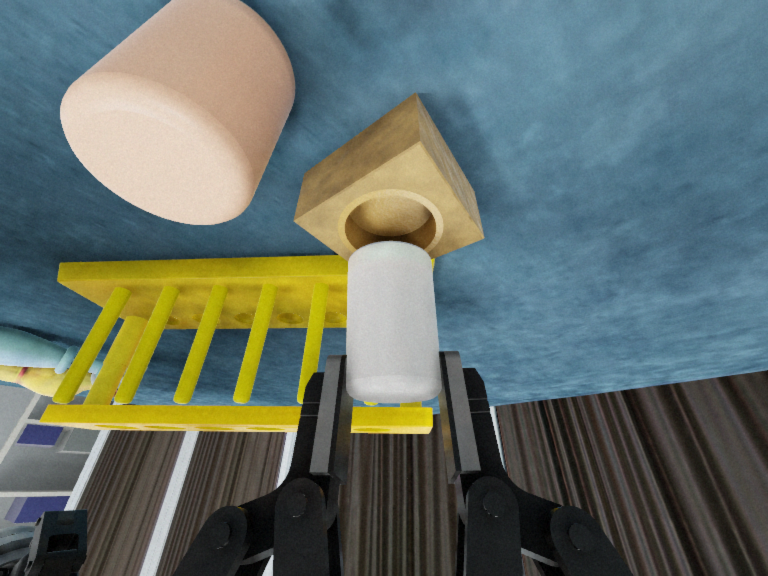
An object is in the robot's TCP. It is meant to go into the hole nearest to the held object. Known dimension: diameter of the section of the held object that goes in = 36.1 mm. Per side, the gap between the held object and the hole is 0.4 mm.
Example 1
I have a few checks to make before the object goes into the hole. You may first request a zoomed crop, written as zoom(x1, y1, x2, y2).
zoom(220, 100, 560, 440)
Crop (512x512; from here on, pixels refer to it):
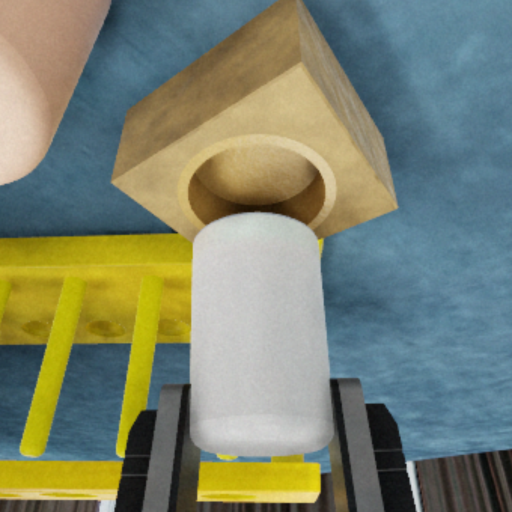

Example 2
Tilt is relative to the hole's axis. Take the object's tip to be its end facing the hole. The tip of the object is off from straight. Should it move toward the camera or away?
away

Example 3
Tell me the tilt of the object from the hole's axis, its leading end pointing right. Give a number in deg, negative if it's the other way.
-1

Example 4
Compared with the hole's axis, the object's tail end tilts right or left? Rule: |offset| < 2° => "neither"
neither

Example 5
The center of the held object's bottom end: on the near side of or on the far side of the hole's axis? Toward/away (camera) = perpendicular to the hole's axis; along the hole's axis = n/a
far side

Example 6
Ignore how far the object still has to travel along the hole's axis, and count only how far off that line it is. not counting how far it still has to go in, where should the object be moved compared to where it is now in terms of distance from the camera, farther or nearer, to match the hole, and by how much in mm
nearer, 15.0 mm

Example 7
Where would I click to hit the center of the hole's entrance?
(256, 198)

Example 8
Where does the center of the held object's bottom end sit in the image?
(255, 248)

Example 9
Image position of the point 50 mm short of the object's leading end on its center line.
(258, 427)

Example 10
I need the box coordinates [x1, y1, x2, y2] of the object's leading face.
[193, 211, 318, 277]

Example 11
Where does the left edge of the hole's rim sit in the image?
(187, 198)

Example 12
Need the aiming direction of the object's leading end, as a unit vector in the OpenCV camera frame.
[-0.01, -0.89, 0.46]

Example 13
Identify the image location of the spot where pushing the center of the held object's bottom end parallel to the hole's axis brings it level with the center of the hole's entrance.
(255, 233)

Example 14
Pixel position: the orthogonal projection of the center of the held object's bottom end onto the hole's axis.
(256, 214)

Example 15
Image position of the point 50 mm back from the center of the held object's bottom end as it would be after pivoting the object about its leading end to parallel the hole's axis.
(255, 422)
